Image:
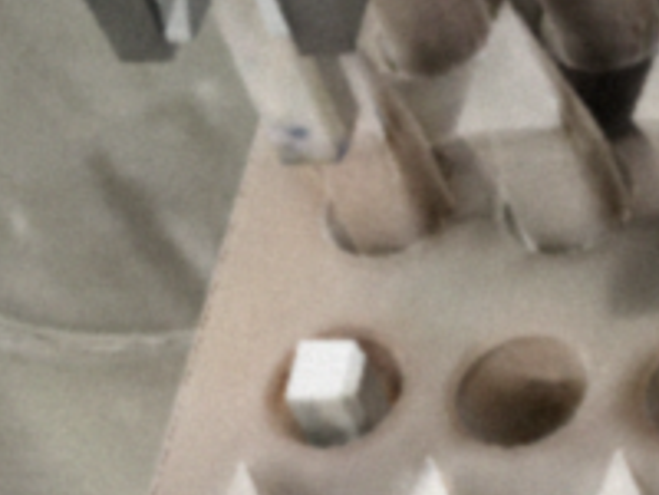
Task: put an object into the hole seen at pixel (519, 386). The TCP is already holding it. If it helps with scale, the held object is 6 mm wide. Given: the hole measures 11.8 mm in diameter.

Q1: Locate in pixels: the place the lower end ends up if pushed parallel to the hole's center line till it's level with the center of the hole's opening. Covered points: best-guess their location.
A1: (427, 344)

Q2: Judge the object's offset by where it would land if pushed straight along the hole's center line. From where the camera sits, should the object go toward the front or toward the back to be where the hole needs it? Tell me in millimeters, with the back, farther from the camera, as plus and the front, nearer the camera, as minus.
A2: -8.8 mm

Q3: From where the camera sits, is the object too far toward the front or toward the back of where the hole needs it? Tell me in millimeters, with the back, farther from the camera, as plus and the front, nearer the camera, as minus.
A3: +8.8 mm

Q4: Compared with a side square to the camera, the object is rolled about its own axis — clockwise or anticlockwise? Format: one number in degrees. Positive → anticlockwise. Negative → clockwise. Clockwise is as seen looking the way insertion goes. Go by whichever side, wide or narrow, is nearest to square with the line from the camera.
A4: -30

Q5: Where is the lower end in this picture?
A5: (324, 136)

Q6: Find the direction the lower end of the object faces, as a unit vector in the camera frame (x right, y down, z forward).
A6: [0.30, 0.63, 0.72]

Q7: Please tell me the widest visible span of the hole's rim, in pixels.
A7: 141

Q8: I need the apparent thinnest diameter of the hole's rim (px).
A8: 106

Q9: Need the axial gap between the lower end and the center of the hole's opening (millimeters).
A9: 28.6
